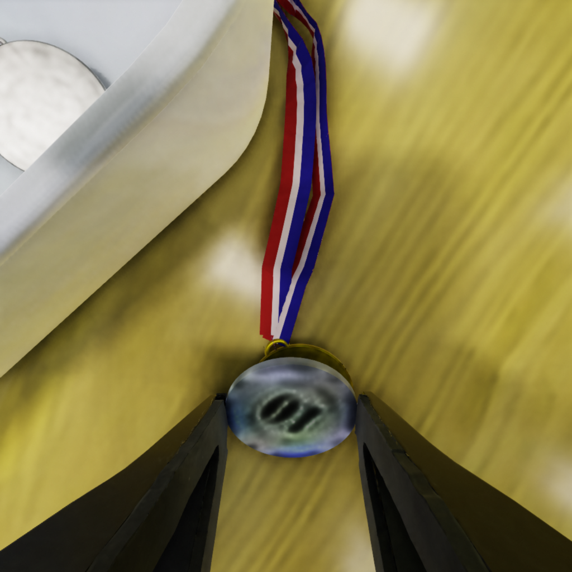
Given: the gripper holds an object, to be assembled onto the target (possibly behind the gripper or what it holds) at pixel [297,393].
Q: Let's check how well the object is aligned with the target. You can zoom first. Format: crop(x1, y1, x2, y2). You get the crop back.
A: crop(190, 320, 430, 560)
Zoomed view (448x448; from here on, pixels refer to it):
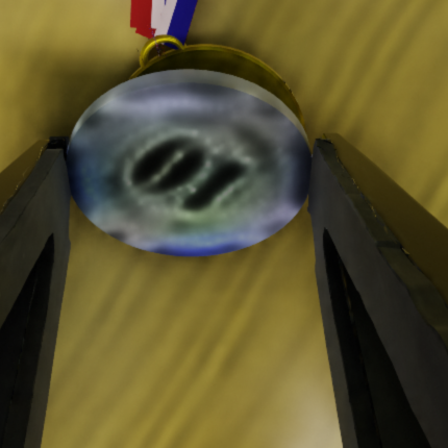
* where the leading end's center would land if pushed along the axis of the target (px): (189,138)
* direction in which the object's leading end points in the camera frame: [0.02, -0.45, 0.89]

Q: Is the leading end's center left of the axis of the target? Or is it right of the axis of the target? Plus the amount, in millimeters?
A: 2.1 mm left
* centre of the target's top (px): (201,137)
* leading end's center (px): (188,162)

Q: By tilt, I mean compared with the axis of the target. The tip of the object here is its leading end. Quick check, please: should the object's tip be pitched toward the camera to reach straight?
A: No

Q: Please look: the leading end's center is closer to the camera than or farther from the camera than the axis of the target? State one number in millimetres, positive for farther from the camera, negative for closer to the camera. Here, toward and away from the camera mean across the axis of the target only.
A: 0.2
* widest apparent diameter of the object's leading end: 242 px
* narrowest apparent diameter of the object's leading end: 172 px

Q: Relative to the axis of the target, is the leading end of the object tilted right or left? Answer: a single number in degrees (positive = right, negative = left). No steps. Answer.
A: -1
